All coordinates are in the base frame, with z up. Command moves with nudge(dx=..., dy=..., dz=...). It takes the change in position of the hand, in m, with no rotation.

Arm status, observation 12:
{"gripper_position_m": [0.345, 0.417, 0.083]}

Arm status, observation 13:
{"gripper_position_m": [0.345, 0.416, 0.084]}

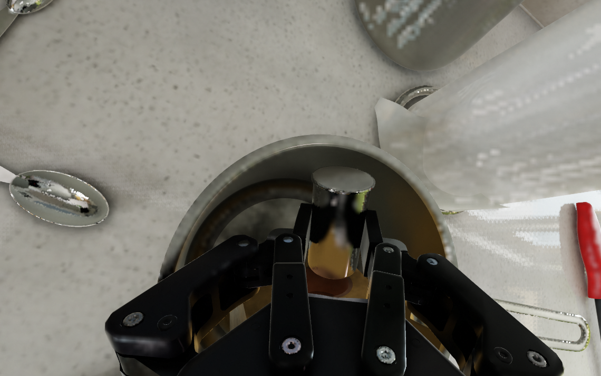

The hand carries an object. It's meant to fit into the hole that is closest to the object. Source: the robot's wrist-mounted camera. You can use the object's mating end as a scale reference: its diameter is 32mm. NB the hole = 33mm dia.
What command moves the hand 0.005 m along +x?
nudge(dx=0.005, dy=0.000, dz=0.000)
